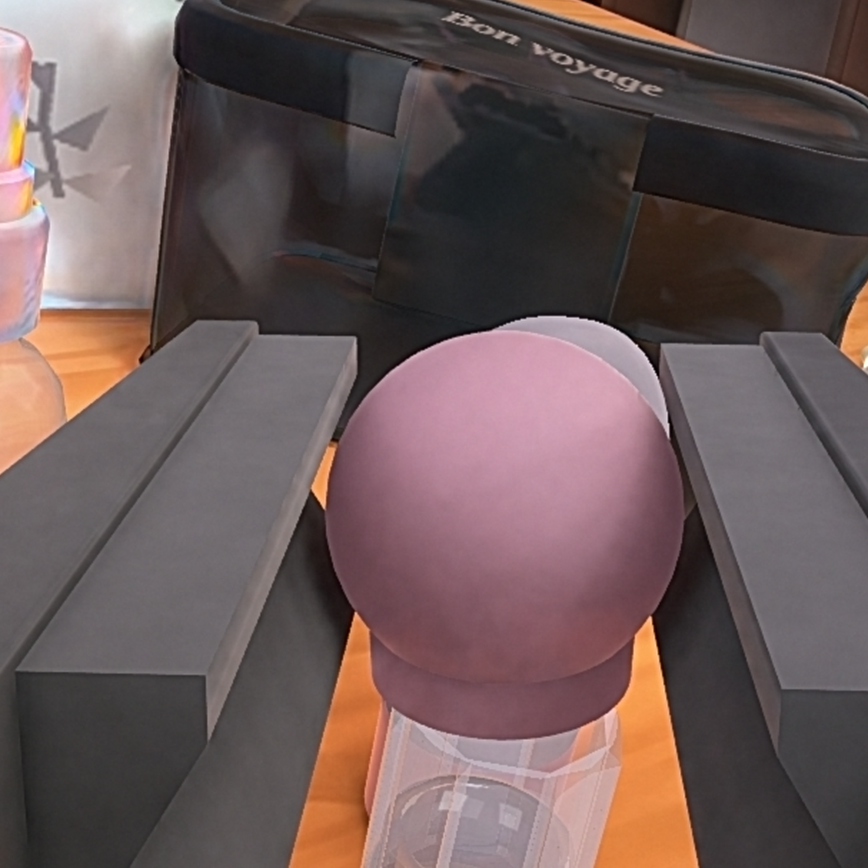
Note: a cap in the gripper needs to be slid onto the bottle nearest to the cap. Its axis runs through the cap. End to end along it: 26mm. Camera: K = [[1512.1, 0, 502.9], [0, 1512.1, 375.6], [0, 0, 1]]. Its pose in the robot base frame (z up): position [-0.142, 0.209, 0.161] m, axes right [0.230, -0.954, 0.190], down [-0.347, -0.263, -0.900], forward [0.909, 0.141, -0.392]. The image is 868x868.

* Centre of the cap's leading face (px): [501, 668]
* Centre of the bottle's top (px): [510, 704]
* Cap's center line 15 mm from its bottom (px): [505, 483]
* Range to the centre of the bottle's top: 11.9 cm
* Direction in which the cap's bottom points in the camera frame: [-0.02, 0.94, 0.34]
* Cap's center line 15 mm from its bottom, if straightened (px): [541, 492]

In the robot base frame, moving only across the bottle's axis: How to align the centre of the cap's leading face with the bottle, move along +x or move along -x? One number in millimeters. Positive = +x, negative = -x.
3

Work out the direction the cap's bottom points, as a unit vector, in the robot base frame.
[-0.02, -0.18, -0.98]

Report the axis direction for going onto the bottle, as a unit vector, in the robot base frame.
[0.00, 0.00, -1.00]

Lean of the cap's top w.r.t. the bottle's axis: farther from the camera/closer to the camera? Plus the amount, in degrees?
2° farther

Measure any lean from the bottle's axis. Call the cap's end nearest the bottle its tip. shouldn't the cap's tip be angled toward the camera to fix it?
no

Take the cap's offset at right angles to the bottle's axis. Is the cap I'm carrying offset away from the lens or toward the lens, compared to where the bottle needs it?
It's offset toward the lens.

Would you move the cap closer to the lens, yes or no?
No

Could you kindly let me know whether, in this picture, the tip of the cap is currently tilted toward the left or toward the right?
The tip is tilted toward the right.

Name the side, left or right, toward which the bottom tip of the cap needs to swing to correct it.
left
